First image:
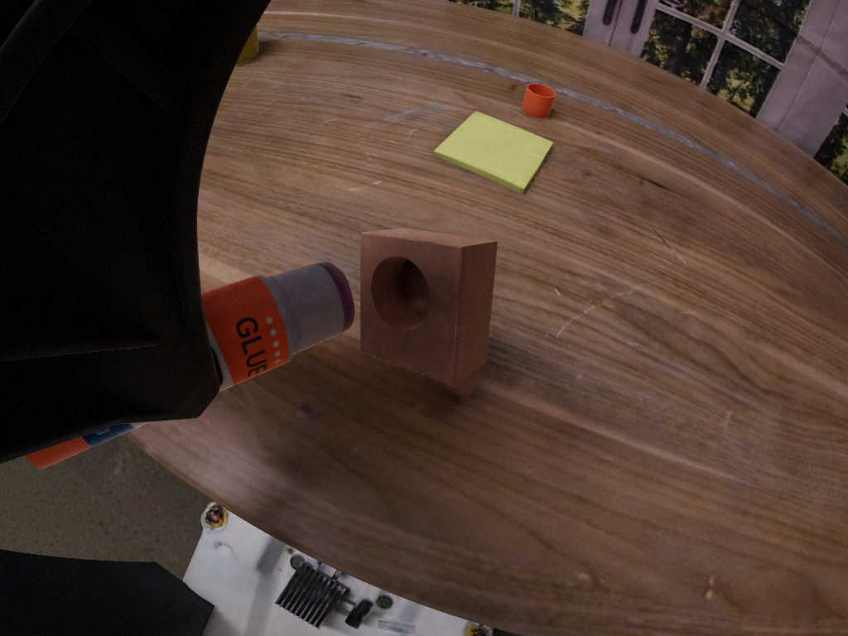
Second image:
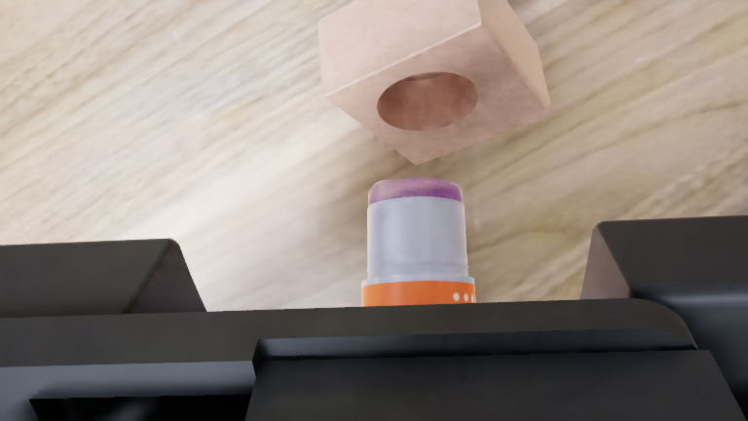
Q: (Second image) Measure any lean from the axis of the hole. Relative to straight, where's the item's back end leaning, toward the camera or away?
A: It's leaning away from the camera.
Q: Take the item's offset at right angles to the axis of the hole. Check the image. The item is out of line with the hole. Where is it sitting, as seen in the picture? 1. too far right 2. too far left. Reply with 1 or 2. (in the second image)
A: 2
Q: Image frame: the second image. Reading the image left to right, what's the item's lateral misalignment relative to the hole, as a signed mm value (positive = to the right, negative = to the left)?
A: -6.3 mm
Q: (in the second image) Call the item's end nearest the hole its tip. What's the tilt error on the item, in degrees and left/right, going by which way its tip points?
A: 5° right
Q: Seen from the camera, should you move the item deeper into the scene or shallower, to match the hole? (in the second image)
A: Deeper
